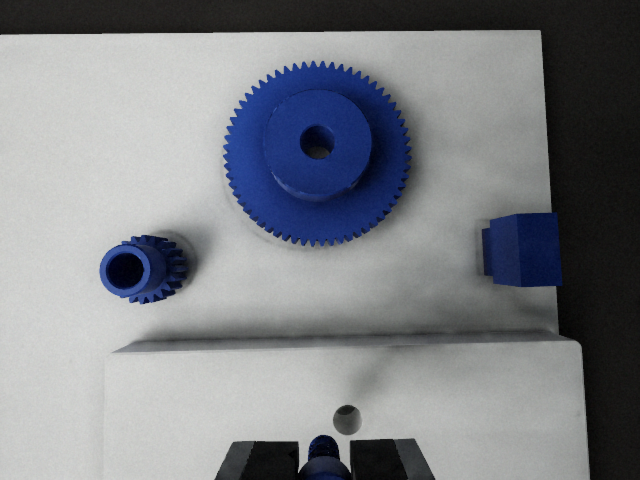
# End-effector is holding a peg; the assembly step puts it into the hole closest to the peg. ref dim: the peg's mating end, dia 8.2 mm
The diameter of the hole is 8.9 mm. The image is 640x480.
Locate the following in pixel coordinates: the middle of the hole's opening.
[347, 420]
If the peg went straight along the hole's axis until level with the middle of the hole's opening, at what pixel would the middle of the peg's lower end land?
[322, 428]
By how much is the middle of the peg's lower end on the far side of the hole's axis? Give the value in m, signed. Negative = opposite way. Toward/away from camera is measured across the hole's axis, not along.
0.0013
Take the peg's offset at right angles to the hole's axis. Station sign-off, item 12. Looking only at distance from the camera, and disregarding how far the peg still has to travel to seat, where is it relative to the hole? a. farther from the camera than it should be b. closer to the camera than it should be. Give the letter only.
a
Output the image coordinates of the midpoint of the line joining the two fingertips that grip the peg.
[324, 468]
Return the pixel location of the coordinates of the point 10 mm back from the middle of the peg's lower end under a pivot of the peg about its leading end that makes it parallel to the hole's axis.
[324, 471]
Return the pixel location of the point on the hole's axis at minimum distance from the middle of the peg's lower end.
[352, 440]
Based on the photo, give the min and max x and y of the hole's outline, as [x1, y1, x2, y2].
[333, 405, 362, 435]
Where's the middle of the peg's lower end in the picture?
[323, 450]
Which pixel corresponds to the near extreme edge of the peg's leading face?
[321, 433]
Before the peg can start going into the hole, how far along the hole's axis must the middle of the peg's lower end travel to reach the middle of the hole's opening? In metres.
0.0127 m
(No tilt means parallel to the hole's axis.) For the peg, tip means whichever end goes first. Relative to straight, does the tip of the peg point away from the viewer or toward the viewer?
away
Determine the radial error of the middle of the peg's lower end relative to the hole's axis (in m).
0.0083
